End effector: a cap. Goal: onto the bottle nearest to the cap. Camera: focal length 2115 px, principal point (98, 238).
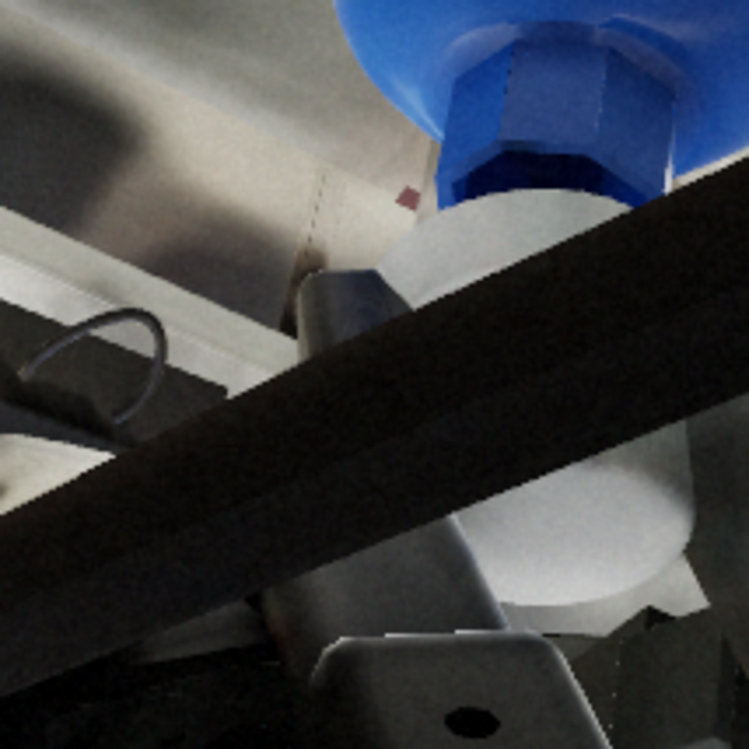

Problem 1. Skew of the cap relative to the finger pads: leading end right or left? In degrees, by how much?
right, 1°
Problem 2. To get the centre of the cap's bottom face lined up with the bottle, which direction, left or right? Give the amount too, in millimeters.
right, 1.0 mm
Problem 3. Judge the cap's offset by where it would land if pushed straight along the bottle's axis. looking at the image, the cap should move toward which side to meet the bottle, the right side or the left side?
the right side
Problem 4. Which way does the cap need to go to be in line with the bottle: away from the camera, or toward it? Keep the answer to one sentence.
It needs to go away from the camera.
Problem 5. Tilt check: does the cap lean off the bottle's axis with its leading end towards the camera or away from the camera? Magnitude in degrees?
away, 4°
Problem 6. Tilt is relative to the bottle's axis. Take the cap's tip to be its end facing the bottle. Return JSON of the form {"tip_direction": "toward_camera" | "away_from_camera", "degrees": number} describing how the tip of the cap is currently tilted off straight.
{"tip_direction": "away_from_camera", "degrees": 4}
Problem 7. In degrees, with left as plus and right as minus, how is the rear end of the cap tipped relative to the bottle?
-14°
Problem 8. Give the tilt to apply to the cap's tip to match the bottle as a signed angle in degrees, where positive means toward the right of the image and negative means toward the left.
+14°
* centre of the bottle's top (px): (549, 214)
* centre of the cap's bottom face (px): (524, 290)
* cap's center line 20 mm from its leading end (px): (559, 501)
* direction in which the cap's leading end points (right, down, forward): [0.00, -0.76, 0.65]
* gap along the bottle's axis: 11.2 mm
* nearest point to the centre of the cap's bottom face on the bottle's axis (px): (532, 321)
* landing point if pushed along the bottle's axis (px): (541, 183)
